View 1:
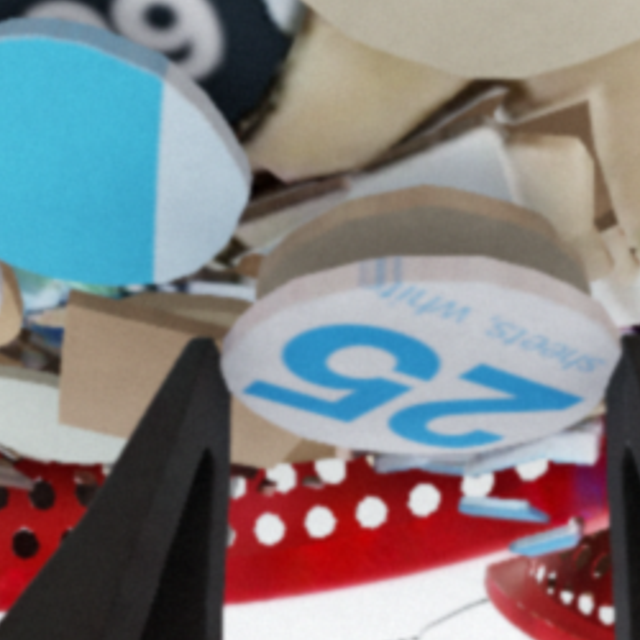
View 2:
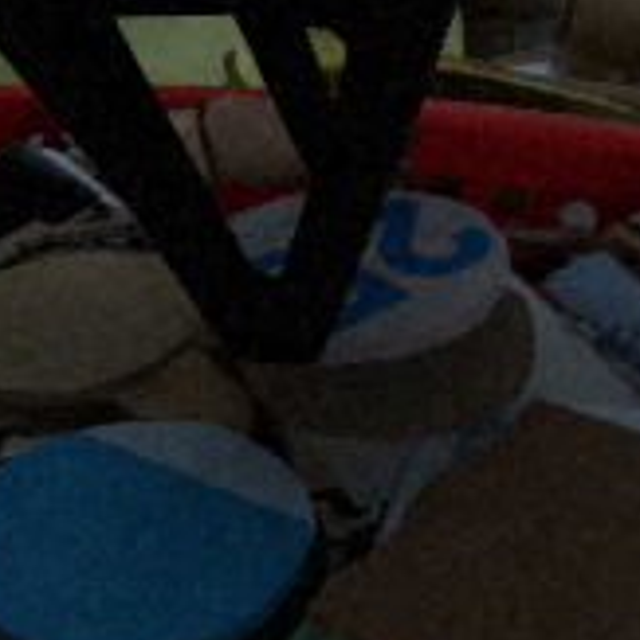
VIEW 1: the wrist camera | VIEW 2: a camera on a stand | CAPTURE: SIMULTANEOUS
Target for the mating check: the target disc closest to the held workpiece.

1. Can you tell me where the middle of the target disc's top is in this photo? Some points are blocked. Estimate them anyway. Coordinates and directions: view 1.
(422, 316)
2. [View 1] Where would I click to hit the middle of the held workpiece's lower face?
(421, 364)
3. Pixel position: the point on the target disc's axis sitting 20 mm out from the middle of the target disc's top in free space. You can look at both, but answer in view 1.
(423, 427)
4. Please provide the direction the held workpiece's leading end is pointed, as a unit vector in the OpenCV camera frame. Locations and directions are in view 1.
[-0.01, -0.84, 0.54]
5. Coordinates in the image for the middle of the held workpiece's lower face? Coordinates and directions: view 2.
(348, 273)
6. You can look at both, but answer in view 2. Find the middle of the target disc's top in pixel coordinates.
(387, 333)
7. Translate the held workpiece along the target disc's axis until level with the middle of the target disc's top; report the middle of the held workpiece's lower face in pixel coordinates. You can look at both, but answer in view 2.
(351, 331)
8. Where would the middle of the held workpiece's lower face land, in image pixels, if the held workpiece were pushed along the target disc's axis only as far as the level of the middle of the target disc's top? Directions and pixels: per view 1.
(420, 294)
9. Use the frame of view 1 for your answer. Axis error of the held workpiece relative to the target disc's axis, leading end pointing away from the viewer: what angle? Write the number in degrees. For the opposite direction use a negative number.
-1
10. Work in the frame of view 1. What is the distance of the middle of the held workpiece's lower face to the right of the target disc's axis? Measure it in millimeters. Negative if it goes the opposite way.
-0.3
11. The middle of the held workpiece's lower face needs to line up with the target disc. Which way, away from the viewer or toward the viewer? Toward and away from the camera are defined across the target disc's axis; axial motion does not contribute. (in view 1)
away
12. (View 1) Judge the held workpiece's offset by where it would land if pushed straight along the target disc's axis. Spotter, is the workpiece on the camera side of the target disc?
Yes
